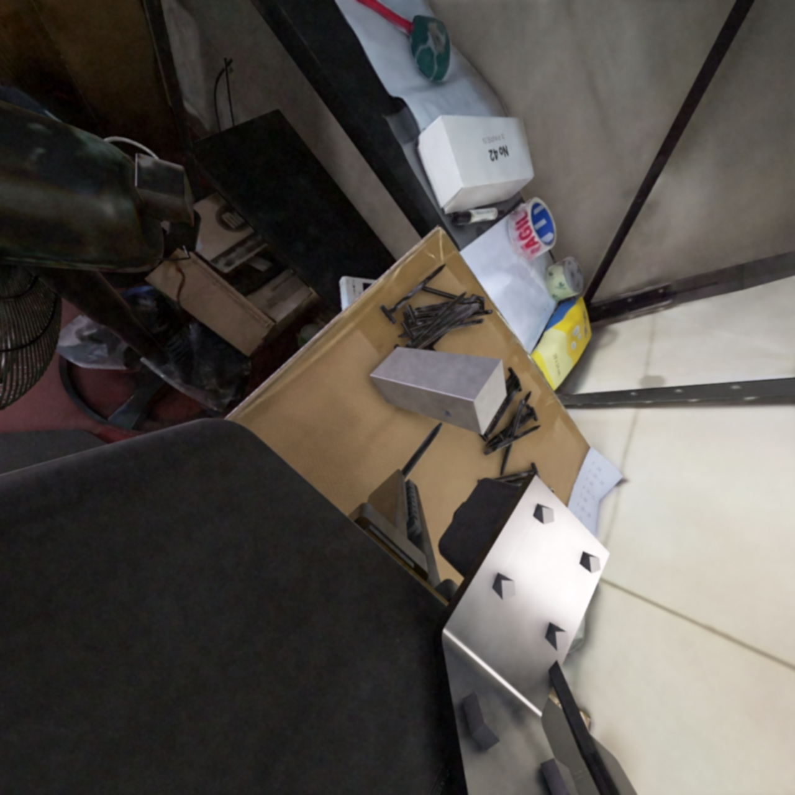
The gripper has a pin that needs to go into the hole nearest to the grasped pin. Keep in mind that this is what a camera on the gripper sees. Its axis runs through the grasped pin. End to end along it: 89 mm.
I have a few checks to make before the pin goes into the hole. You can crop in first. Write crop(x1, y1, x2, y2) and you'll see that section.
crop(380, 380, 480, 480)
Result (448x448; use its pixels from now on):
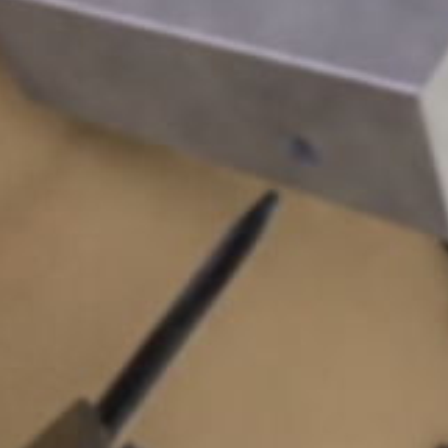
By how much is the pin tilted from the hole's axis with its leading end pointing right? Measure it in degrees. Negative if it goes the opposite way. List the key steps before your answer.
Leading end at (275, 192)
30 mm back along its center line: (159, 348)
If it were straight, that would be at (162, 352)
The difference has a component of 4.6 px left
At about 7.44 px/mm, that's 4.6 / 7.44 = 0.6 mm
Its back end leans asin(0.6 / 30) = 1° that way, so its leading end points right
=> +1
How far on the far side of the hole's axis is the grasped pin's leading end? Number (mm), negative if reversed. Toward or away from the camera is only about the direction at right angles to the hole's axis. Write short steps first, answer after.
Leading end at (275, 192), hole at (299, 149)
Gap along the axis ≈ 5.9 mm
Pushed straight in, it lands at (295, 163)
Its miss has a component of 13.5 px away from the camera
Scale that way ≈ 3.17 px/mm
Offset = 13.5 / 3.17 = 4.3 mm
=> +4.3
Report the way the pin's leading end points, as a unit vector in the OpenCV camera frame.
[0.61, -0.67, 0.43]
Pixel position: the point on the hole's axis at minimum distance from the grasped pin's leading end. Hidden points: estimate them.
(278, 178)
